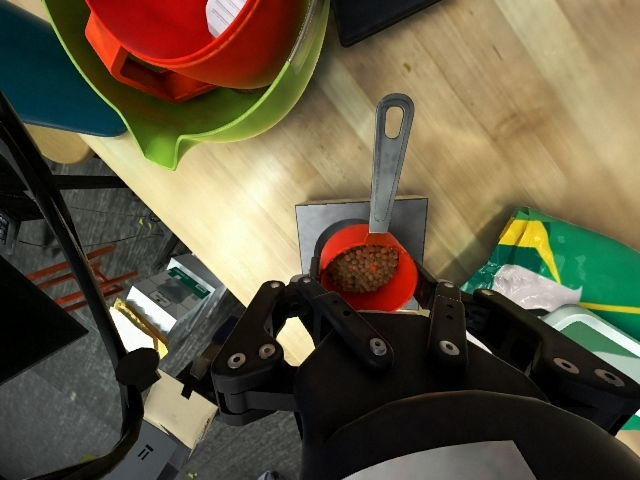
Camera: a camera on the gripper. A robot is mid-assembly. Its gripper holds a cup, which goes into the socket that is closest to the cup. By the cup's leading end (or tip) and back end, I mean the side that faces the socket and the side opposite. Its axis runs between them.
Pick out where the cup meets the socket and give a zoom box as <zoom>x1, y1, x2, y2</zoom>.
<zoom>270, 190, 460, 380</zoom>
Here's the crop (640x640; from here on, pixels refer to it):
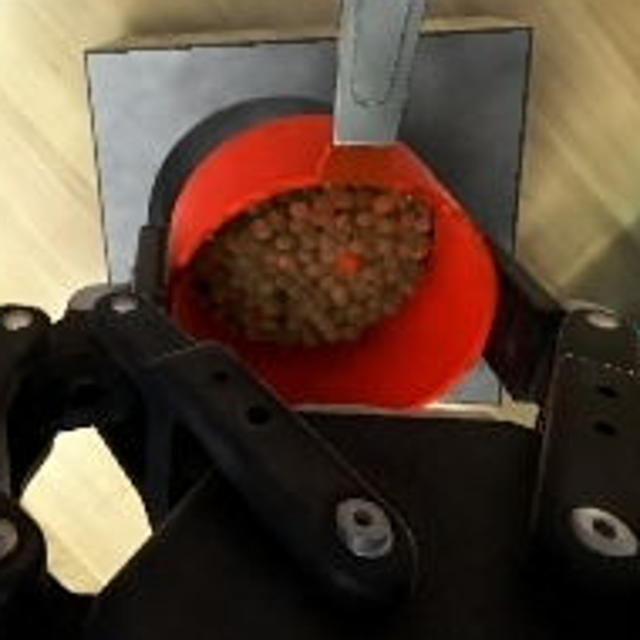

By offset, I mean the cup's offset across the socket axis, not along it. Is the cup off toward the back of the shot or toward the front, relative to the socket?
Toward the front

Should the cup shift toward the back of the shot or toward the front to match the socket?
Toward the back

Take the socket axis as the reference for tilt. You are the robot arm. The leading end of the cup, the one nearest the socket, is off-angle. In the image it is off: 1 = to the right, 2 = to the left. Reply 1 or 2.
2

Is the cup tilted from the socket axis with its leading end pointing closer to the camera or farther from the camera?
Closer

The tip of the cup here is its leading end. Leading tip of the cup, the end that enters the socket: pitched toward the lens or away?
Toward the lens

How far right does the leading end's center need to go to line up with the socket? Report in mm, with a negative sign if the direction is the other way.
-6.1

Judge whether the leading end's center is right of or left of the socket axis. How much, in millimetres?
6.1 mm right
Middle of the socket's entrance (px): (281, 230)
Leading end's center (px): (303, 238)
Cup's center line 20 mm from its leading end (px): (317, 283)
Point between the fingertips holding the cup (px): (305, 250)
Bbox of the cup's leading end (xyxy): [170, 114, 440, 340]
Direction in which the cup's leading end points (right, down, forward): [0.02, -0.45, 0.90]
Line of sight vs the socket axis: 22°
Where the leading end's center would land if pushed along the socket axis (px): (303, 223)
